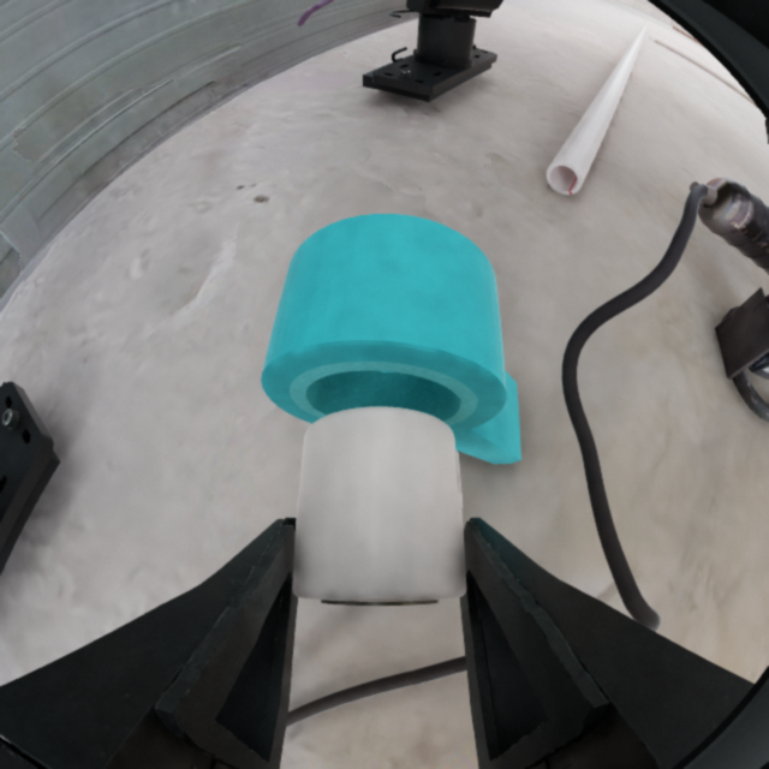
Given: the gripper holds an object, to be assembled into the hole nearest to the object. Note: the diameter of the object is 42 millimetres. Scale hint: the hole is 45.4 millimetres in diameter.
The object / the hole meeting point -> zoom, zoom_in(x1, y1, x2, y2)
zoom_in(180, 290, 600, 710)
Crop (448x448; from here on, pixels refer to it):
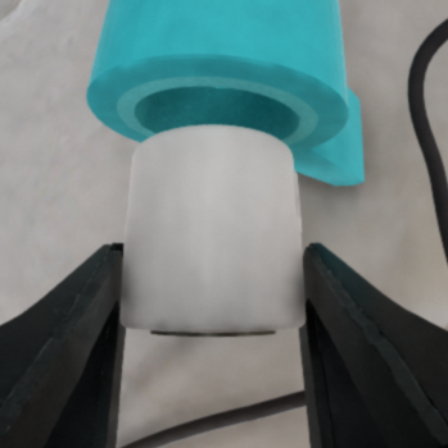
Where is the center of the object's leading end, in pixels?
(212, 160)
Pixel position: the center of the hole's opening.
(216, 122)
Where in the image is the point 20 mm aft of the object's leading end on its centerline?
(212, 235)
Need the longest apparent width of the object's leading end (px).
160
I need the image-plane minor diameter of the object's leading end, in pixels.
64
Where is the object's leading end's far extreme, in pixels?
(211, 187)
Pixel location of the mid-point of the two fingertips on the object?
(212, 265)
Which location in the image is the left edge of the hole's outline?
(134, 116)
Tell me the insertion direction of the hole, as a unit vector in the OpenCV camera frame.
[0.07, -0.91, 0.40]
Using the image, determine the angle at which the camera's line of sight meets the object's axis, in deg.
67
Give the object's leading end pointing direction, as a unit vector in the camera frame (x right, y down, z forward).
[0.00, -0.85, 0.53]
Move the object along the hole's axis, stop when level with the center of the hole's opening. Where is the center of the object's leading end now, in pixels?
(216, 119)
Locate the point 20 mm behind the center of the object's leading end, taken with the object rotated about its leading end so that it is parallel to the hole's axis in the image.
(206, 237)
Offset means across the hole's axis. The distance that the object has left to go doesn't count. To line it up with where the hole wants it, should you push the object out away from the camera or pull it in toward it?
Push out
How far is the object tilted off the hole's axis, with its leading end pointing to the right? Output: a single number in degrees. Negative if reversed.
-4
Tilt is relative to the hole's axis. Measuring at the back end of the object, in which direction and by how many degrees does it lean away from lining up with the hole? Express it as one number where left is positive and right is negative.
-4°
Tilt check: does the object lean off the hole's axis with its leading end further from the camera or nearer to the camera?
further
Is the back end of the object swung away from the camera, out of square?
No
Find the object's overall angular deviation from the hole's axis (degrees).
9
